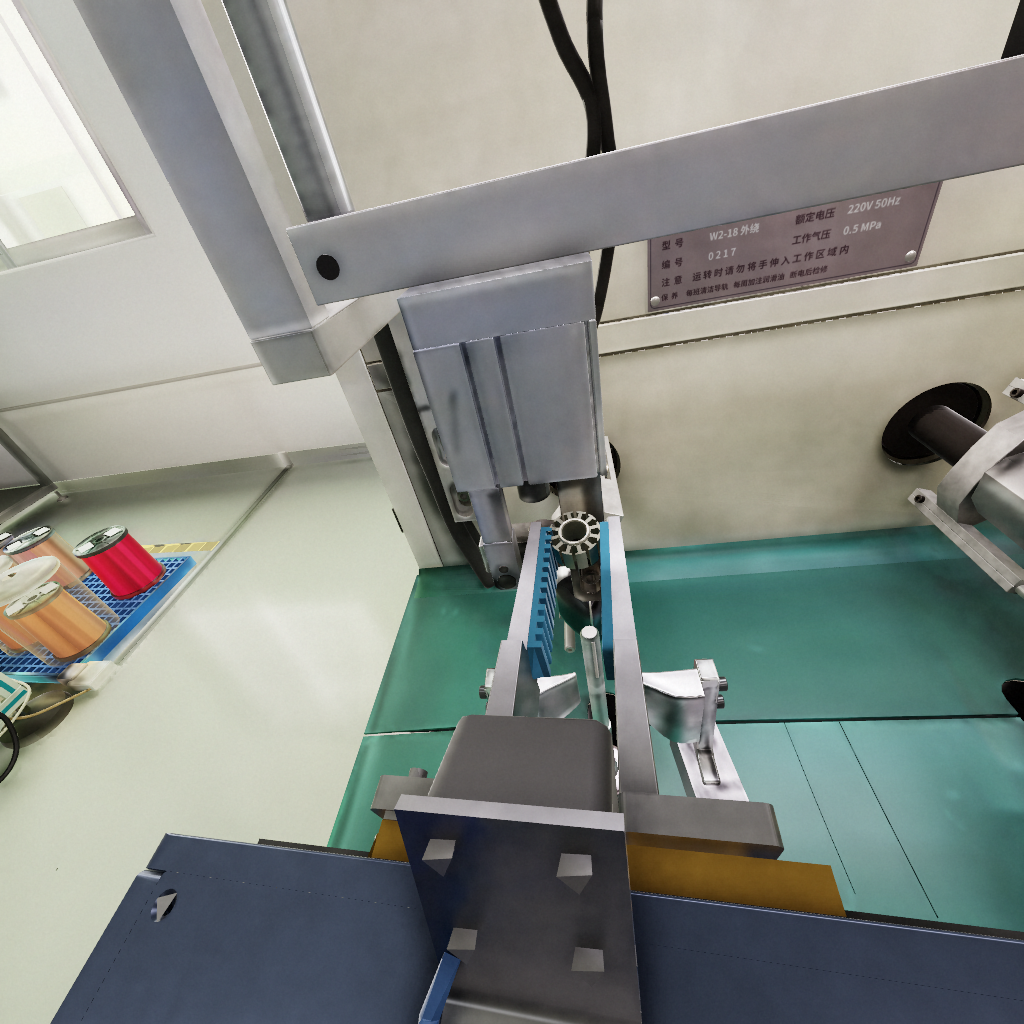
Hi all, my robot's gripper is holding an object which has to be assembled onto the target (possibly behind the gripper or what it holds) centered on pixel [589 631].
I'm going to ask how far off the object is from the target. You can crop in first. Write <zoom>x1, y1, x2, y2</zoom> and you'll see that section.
<zoom>470, 490, 650, 670</zoom>
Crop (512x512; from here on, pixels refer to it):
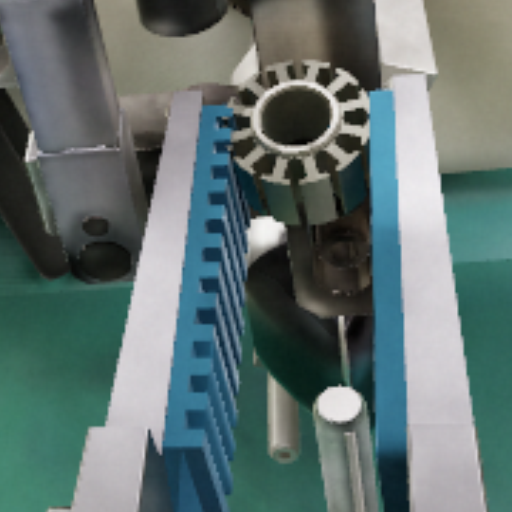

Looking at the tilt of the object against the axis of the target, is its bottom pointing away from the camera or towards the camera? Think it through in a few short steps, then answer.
Bottom at [306, 167]
10 mm back along its center line: [296, 122]
If it were straight, that would be at [298, 105]
The difference has a component of 14.3 px towards the camera
At about 5.43 px/mm, that's 14.3 / 5.43 = 2.6 mm
Its tail end leans asin(2.6 / 10) = 15° that way, so its bottom points away from the camera
Answer: Away

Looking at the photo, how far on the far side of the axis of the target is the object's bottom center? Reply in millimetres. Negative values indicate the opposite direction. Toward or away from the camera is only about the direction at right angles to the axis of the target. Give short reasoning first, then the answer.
Bottom at [306, 167], target at [339, 403]
Gap along the axis ≈ 38.7 mm
Pushed straight on, it lands at [333, 369]
Its miss has a component of 34.4 px away from the camera
Scale that way ≈ 5.83 px/mm
Offset = 34.4 / 5.83 = 5.9 mm
Answer: 5.9

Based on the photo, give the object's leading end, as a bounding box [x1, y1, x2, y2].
[236, 108, 378, 229]

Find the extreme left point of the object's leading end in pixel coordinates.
[236, 177]

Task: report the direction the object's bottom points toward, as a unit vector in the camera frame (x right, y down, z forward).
[0.23, 0.59, 0.77]
